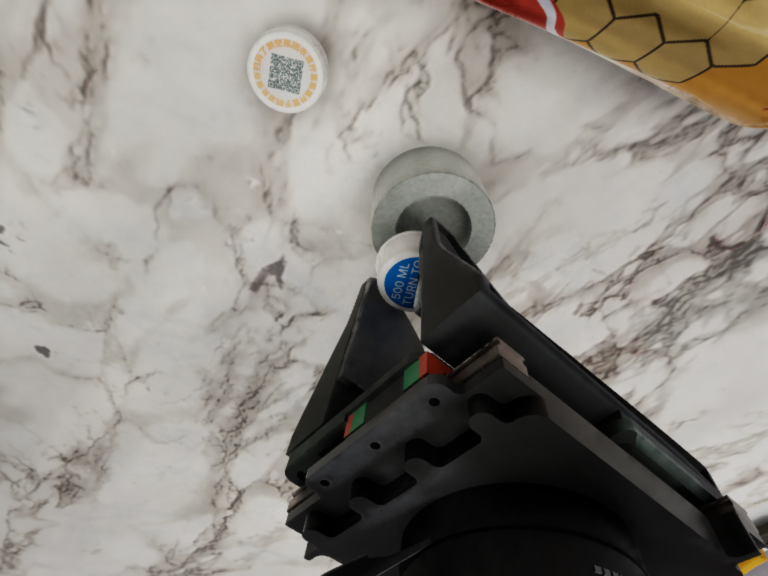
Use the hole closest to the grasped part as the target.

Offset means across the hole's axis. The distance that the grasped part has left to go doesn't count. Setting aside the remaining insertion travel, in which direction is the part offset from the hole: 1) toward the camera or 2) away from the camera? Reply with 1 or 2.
2

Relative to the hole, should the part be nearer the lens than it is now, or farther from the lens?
Nearer

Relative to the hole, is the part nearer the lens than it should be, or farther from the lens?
Farther

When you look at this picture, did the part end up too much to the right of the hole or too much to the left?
left
